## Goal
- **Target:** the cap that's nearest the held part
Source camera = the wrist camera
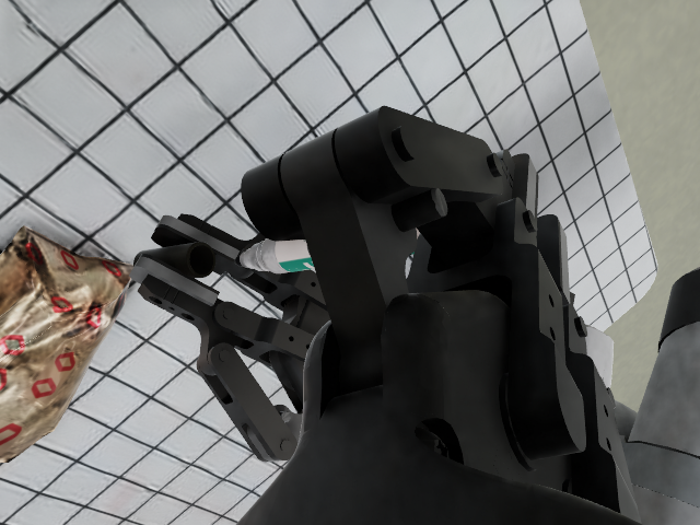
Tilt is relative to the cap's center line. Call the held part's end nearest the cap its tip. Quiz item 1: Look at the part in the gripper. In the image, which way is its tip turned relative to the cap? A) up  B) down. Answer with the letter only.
B
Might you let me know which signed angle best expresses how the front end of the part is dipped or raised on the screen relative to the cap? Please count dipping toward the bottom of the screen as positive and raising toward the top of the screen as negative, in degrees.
+3.5°
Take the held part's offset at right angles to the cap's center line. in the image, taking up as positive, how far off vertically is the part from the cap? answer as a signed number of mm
-2.0 mm
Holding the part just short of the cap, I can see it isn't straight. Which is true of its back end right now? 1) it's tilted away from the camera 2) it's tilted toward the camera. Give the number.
2
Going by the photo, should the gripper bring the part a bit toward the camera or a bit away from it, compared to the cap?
A bit toward the camera, 3.0 mm.
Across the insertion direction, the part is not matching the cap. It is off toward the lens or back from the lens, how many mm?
Back from the lens, 3.0 mm.
